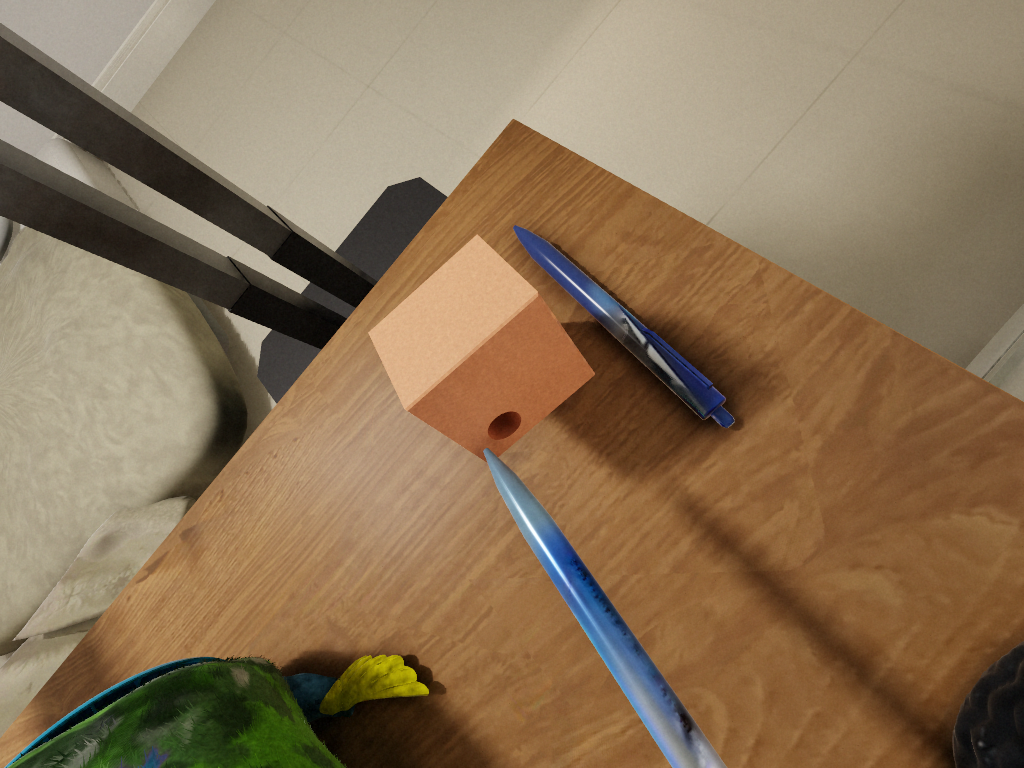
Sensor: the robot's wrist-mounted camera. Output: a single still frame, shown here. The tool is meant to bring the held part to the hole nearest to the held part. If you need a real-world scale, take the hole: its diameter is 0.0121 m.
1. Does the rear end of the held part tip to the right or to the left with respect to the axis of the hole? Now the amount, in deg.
Right, 2 degrees
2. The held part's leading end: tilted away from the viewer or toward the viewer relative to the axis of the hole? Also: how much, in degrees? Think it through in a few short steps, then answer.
If it were straight, the held part would be seen about 54° from end-on
It's seen about 62° from end-on
Its rear end leans 62 - 54 = 8° away from the viewer, so its leading end points toward the viewer
=> Toward, 8 degrees
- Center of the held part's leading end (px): [485, 450]
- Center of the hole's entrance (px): [504, 425]
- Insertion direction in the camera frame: [-0.46, -0.60, 0.66]
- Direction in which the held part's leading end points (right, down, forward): [-0.53, -0.66, 0.54]
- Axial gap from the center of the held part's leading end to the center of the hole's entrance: 2.7 mm
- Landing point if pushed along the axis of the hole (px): [482, 444]
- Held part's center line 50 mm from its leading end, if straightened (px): [569, 589]
